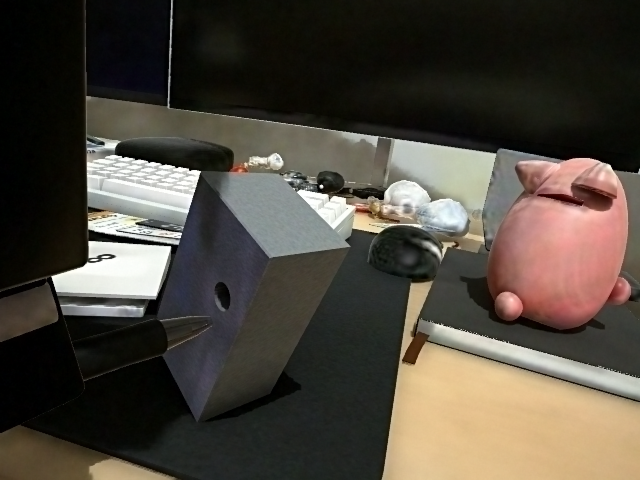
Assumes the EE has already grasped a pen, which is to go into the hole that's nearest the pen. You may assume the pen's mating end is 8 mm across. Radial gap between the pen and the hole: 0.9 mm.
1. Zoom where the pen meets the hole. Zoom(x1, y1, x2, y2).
zoom(120, 270, 260, 410)
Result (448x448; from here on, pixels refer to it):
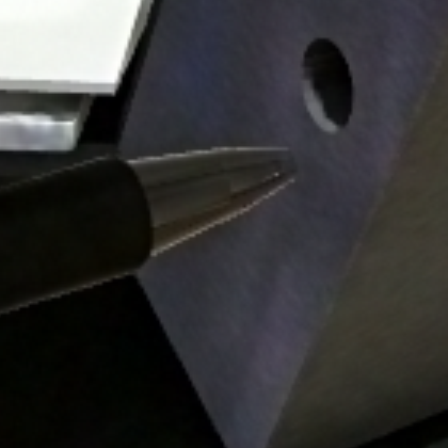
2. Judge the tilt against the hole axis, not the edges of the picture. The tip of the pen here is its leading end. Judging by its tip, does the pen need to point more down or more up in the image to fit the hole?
down
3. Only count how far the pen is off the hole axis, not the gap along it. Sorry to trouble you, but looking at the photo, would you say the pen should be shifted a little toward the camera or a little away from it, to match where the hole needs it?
toward
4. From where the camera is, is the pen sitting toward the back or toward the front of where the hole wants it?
back
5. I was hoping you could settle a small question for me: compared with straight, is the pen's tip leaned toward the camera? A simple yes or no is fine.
Yes
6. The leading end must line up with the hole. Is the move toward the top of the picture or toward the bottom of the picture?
Up
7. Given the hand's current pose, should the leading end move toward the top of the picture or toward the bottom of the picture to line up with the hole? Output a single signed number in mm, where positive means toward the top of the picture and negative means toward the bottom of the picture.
7.0
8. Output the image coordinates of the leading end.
[288, 163]
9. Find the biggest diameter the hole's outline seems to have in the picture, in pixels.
96 px
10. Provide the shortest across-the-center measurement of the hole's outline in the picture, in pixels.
50 px
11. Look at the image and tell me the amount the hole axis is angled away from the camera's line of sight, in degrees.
59 degrees
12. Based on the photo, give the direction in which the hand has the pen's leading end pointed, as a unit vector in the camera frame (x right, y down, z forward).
[0.73, -0.14, 0.67]
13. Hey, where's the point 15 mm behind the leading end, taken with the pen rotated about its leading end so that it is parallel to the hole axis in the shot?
[150, 196]
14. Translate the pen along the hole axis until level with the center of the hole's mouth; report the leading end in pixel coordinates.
[303, 160]
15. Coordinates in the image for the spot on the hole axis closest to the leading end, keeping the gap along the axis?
[311, 88]
